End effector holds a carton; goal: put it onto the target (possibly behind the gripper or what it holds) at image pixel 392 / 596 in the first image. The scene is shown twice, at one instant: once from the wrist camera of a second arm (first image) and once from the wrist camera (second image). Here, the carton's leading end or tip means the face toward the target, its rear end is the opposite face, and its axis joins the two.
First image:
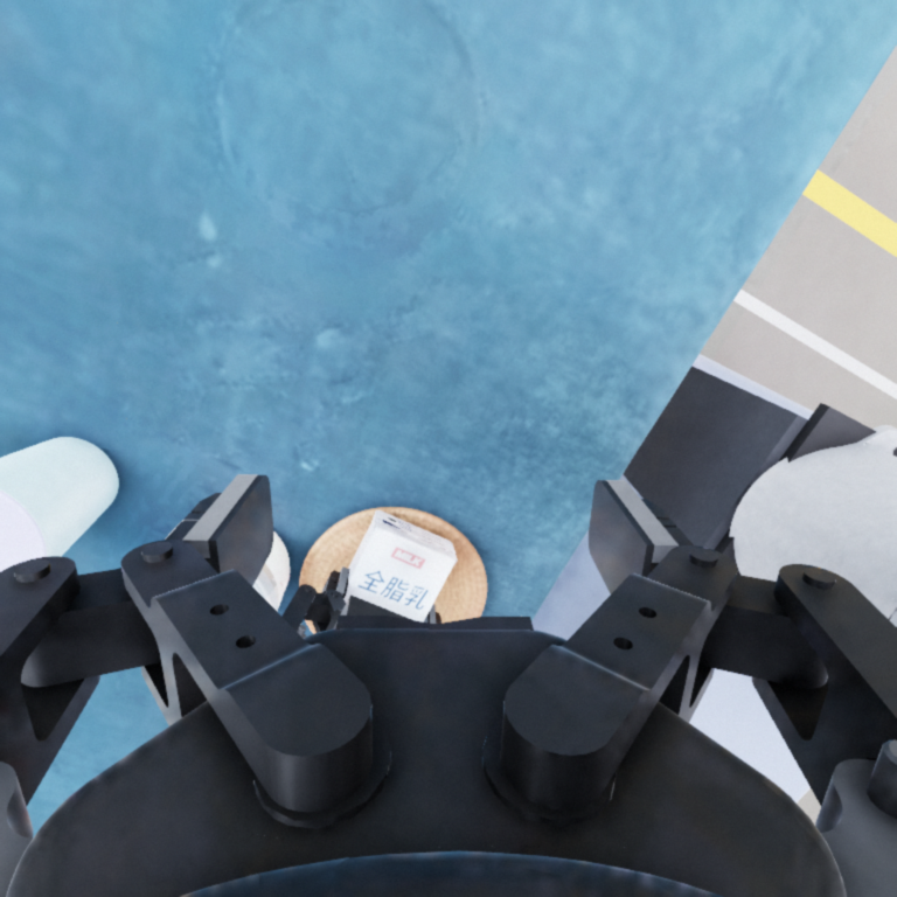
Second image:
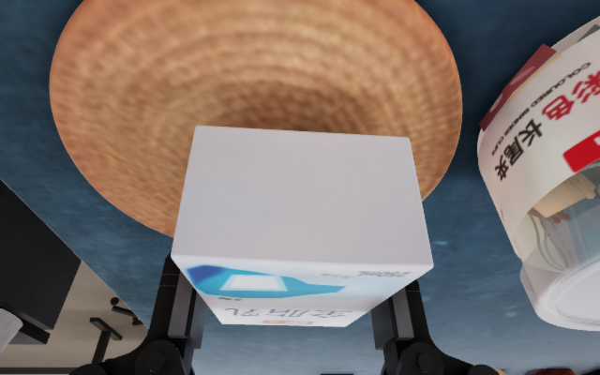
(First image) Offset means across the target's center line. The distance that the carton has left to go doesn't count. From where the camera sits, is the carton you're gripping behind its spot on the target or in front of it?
In front
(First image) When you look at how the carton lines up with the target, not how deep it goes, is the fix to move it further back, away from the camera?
Yes
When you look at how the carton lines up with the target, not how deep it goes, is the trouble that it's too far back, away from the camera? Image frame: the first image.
No
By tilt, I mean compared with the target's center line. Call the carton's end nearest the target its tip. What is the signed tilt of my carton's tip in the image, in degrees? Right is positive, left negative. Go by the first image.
-3°
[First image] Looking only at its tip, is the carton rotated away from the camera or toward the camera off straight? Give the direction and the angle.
Away from the camera, 8°
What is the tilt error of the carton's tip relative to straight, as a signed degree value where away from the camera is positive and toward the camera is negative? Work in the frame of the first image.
+8°
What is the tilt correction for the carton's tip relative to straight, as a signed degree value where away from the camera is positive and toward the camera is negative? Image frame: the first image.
-8°
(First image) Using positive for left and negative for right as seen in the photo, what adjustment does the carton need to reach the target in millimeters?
-7.3 mm
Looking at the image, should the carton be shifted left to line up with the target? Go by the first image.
No
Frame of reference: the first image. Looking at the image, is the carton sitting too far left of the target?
Yes
